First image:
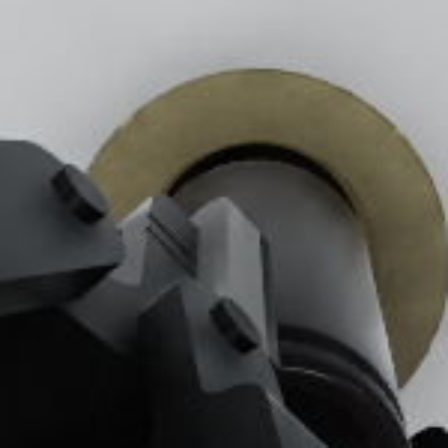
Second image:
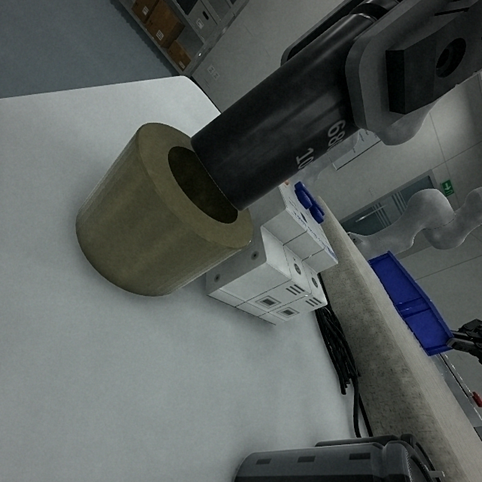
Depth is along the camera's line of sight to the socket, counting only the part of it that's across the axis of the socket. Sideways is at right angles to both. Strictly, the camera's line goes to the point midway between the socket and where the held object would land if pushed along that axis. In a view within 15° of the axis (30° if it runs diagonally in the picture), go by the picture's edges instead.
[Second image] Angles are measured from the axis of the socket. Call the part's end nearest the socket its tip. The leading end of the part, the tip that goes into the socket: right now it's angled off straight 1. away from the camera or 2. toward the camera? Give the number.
2

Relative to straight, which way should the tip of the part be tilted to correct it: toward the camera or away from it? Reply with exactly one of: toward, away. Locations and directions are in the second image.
away
